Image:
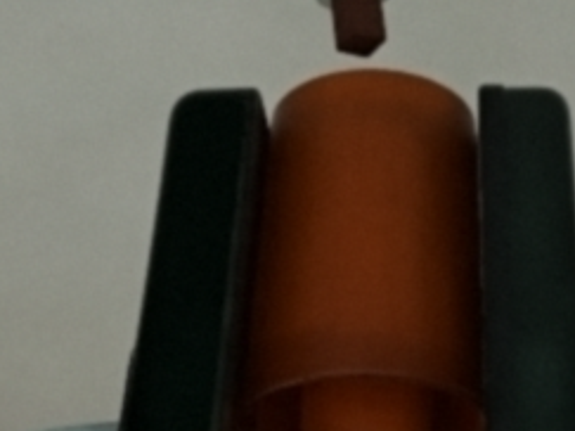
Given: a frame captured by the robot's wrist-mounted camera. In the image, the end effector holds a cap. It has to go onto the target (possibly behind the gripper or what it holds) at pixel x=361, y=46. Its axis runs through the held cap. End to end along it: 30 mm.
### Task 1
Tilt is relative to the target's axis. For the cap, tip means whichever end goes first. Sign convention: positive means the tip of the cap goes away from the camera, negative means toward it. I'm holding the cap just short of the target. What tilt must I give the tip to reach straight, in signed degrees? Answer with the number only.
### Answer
-4.4
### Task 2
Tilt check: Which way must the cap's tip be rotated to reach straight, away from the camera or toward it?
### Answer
The tip must be rotated 4.4° toward the camera.
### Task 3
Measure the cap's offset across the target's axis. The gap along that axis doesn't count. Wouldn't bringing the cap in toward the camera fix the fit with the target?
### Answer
Yes
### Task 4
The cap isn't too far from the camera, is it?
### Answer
Yes, it is.
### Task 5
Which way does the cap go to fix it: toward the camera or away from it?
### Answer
Toward the camera, 2.0 mm.
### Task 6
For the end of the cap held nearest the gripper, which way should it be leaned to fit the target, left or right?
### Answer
right
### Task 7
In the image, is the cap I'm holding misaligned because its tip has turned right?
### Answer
Yes
